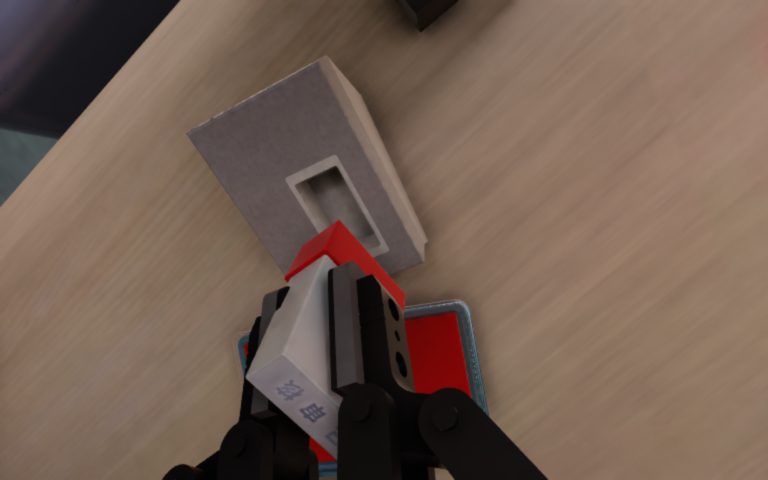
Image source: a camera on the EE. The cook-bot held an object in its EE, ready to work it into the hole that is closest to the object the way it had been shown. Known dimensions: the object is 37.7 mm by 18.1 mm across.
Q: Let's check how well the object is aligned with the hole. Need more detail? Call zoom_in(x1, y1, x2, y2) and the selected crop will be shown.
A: zoom_in(210, 20, 650, 460)
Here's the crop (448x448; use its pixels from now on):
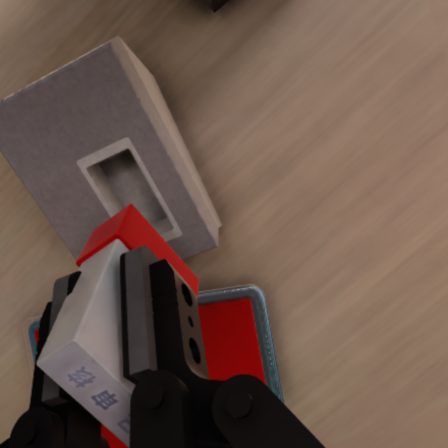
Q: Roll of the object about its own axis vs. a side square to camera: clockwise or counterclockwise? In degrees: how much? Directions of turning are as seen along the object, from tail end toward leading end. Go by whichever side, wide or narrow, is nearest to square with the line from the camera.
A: clockwise, 35°
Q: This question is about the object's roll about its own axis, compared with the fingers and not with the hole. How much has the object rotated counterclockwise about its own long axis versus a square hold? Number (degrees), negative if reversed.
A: 12
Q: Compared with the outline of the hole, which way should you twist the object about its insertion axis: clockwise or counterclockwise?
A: Twist it clockwise.
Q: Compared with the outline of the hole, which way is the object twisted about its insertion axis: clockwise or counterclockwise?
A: It's twisted counterclockwise.
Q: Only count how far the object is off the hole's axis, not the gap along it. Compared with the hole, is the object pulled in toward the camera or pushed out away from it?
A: Pushed out
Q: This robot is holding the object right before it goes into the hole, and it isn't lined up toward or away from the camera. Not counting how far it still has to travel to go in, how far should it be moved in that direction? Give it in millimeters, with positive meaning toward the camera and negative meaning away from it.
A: +1.7 mm
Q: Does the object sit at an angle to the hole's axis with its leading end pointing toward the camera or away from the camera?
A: away
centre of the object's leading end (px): (147, 255)
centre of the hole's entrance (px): (131, 199)
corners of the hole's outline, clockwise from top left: (85, 168), (128, 147), (174, 228), (133, 245)
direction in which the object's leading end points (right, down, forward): [0.10, -0.45, 0.89]
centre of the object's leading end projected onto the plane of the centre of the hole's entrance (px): (158, 211)
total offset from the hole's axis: 12.2 mm
